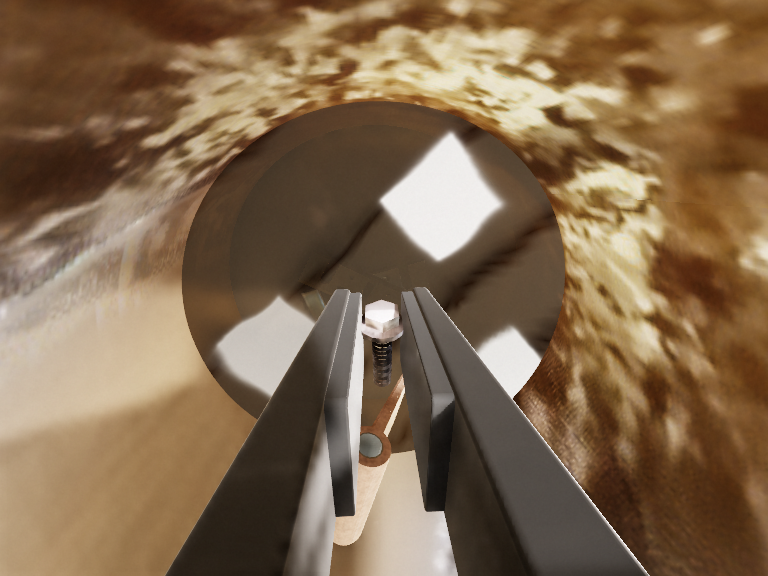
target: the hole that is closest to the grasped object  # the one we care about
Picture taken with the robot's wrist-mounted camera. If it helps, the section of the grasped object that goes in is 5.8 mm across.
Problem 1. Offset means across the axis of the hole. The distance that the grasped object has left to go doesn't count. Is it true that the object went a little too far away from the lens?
Yes

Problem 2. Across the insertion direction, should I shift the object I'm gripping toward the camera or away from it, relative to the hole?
I should shift it toward the camera.

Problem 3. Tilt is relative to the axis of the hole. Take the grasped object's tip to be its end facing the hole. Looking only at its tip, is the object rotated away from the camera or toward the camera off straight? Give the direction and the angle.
Away from the camera, 16°

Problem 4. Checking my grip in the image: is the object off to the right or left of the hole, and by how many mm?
Left, 3 mm

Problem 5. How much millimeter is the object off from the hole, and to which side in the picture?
3 mm to the left

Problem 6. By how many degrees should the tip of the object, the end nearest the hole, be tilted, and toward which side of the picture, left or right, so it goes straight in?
11° to the left

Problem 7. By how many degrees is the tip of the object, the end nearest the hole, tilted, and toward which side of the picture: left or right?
11° to the right
